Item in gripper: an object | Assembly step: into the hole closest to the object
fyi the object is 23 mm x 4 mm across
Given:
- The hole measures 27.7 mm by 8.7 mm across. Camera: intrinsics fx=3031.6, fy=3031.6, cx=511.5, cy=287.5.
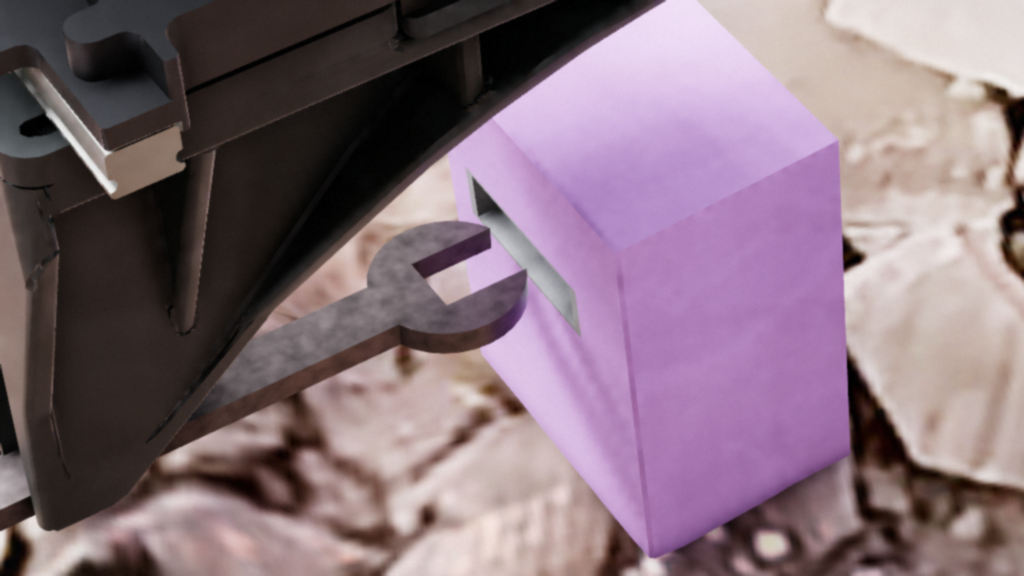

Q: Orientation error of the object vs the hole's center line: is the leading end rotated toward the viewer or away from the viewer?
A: Away

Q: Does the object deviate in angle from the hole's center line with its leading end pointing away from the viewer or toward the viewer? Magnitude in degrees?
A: 4° away

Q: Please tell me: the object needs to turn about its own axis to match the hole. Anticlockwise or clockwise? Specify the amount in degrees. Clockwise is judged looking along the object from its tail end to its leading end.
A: 0°

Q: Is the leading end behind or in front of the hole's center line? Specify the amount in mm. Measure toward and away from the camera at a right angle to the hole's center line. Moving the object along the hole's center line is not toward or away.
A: 0.1 mm in front
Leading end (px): (508, 257)
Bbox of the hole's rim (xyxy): [471, 175, 574, 328]
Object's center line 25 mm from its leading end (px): (358, 327)
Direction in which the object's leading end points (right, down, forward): [0.85, -0.40, 0.35]
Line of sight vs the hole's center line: 73°
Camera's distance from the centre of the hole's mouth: 43.9 cm
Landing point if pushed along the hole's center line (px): (522, 250)
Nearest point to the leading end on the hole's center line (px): (508, 258)
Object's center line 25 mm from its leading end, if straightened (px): (358, 333)
